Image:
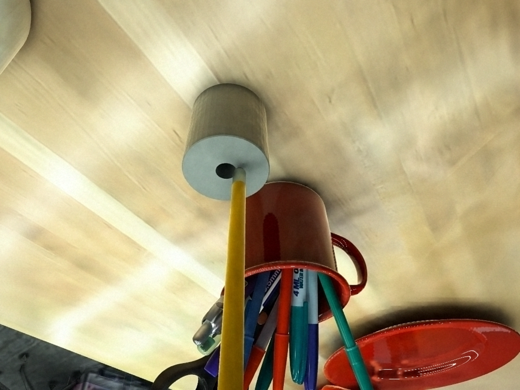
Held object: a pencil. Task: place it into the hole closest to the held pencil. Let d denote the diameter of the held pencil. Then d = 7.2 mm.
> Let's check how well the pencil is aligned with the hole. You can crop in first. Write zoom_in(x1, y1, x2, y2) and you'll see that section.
zoom_in(200, 140, 300, 240)
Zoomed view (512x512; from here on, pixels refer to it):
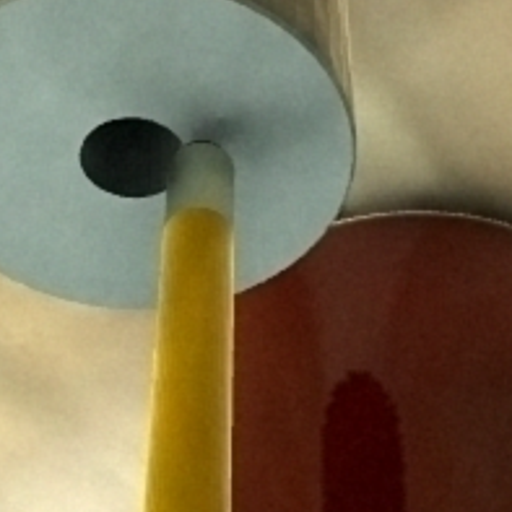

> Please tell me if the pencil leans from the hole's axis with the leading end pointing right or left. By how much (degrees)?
1° right

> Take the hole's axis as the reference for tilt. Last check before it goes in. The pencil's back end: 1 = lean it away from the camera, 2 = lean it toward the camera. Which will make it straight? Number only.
1

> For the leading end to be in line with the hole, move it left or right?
Left

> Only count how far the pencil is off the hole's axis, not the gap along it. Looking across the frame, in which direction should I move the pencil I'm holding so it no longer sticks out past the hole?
To the left.

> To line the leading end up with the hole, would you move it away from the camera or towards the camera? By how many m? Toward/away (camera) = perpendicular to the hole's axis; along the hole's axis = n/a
0.0029 m away

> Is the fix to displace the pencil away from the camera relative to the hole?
Yes
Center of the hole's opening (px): [133, 158]
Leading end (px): [201, 161]
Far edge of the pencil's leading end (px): [200, 186]
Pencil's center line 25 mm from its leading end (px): [196, 293]
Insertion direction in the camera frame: [-0.03, -0.71, 0.70]
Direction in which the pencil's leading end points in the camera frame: [-0.03, -0.56, 0.83]
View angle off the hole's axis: 42°
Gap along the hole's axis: 0.0033 m
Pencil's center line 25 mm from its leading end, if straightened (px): [198, 332]
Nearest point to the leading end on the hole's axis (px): [132, 178]
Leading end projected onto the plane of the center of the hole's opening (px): [202, 141]
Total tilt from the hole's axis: 12°
